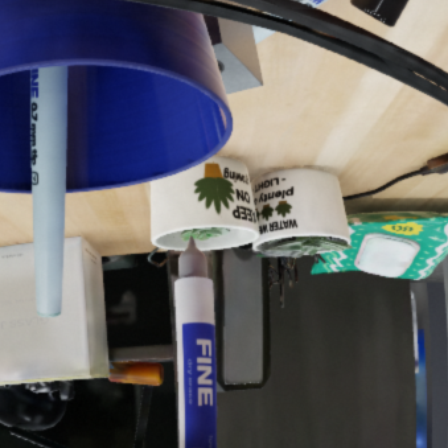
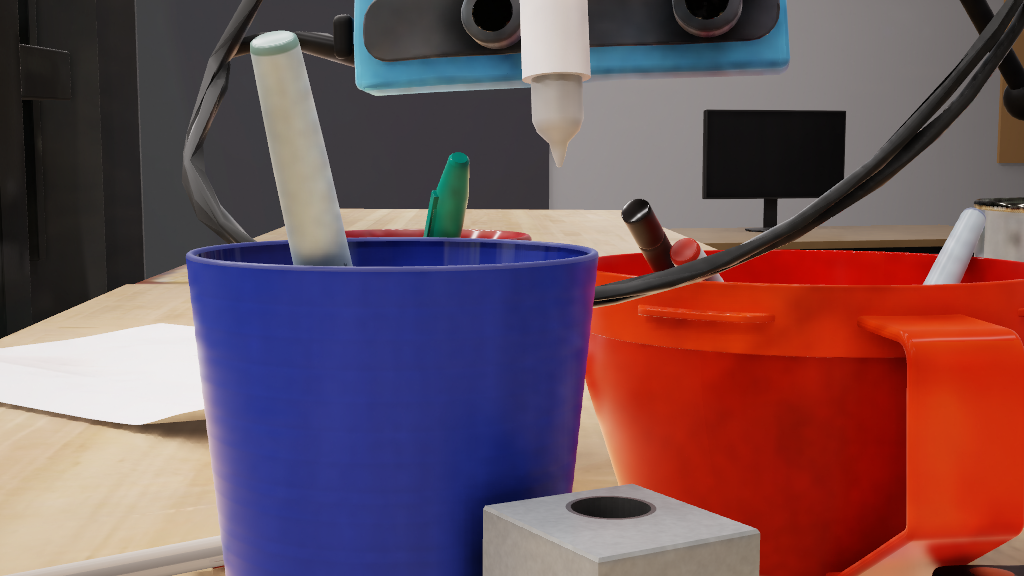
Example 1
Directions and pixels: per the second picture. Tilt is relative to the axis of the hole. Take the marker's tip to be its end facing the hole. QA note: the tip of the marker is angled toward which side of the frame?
Right
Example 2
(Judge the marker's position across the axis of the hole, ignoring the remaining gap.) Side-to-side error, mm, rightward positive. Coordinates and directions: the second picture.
-9.4 mm
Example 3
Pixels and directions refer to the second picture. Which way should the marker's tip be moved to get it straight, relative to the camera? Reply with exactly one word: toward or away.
away
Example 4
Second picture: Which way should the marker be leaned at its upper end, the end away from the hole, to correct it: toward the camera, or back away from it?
Toward the camera
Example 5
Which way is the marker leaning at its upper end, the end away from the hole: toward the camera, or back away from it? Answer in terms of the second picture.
Back away from it
